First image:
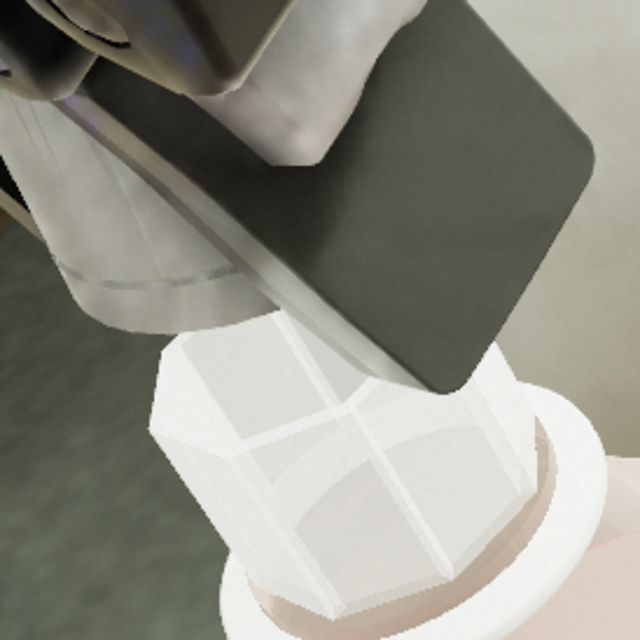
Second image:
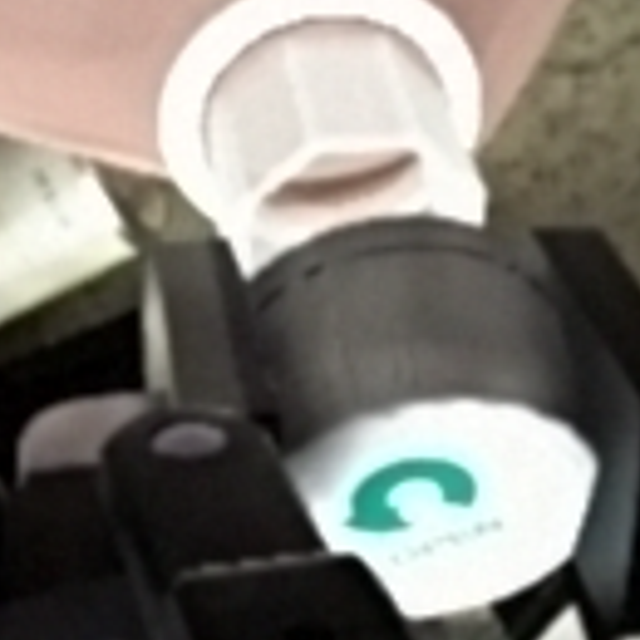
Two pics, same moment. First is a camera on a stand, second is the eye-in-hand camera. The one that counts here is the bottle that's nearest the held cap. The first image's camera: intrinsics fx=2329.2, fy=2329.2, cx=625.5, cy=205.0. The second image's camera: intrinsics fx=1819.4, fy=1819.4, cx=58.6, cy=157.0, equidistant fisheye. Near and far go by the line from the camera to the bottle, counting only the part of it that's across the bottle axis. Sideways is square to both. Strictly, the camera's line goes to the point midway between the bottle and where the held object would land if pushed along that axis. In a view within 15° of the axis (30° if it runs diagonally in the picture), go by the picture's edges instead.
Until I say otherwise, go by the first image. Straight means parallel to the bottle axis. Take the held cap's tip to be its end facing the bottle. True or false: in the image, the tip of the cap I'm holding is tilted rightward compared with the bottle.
False
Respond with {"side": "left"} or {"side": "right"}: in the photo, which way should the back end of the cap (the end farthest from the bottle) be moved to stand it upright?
{"side": "left"}
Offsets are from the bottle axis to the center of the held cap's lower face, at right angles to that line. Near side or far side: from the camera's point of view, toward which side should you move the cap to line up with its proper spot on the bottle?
Near side
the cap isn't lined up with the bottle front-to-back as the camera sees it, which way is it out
back, away from the camera
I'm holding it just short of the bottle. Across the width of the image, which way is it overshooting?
To the right.
